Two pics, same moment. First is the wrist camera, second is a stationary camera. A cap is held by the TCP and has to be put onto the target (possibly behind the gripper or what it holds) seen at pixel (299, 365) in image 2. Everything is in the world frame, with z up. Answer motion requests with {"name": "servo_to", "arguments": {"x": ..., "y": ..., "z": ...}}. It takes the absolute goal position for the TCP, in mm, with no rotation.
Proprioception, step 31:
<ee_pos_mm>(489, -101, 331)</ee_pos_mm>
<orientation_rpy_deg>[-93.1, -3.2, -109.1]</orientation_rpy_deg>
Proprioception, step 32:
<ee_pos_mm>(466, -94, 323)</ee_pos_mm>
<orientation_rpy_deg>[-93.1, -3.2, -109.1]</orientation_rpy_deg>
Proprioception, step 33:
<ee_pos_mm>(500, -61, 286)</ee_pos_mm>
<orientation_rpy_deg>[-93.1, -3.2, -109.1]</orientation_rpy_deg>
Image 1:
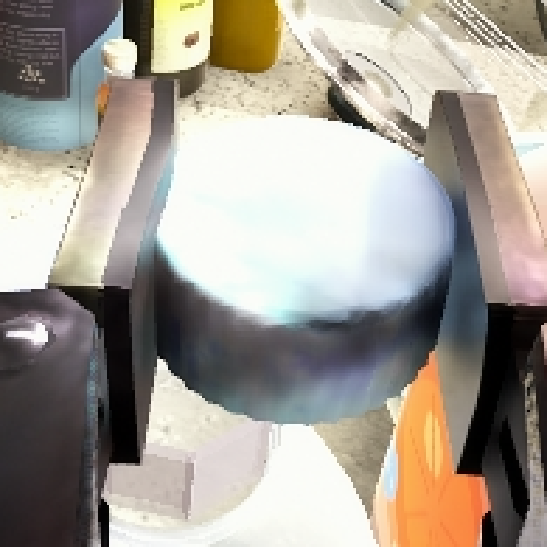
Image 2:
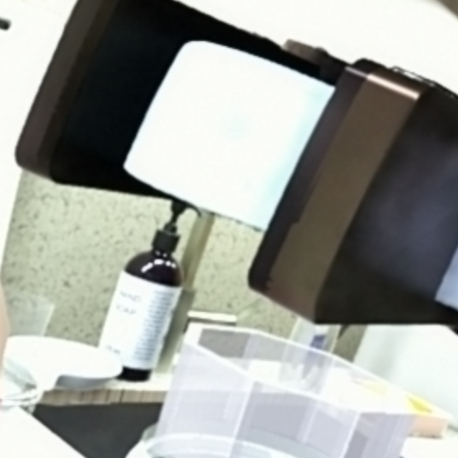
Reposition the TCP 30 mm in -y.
{"name": "servo_to", "arguments": {"x": 500, "y": -91, "z": 286}}
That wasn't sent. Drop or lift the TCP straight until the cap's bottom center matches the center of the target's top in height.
{"name": "servo_to", "arguments": {"x": 500, "y": -61, "z": 273}}
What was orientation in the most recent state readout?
[-93.1, -3.2, -109.1]
